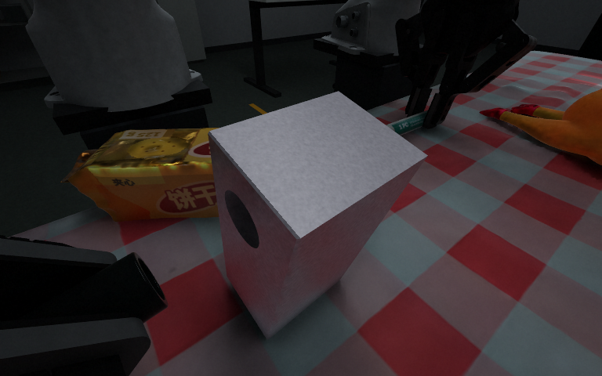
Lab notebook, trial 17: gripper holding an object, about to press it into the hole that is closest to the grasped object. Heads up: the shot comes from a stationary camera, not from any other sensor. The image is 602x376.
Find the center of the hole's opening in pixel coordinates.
(241, 219)
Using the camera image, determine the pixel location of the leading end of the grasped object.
(151, 278)
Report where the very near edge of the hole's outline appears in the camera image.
(249, 214)
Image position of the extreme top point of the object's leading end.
(134, 251)
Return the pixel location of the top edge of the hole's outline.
(225, 191)
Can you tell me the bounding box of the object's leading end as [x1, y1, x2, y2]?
[133, 251, 169, 306]
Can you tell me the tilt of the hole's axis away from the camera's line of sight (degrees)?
74 degrees
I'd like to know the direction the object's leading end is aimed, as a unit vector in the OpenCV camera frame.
[0.75, -0.47, 0.47]
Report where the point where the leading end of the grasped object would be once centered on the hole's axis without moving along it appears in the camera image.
(146, 269)
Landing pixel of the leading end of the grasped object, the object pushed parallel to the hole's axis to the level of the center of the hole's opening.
(244, 228)
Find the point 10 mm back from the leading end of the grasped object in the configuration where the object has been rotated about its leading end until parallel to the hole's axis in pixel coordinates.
(105, 303)
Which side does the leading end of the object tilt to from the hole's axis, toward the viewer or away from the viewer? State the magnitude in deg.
Toward, 2 degrees
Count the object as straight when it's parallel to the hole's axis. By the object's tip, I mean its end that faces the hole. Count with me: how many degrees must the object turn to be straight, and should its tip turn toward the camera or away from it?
2 degrees, away from the camera.
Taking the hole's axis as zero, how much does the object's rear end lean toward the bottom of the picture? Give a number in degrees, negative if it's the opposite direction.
4
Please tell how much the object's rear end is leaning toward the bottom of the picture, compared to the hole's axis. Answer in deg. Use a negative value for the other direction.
4
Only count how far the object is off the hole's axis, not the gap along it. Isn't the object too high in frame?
No
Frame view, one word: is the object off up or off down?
down
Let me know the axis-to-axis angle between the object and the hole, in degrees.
4 degrees
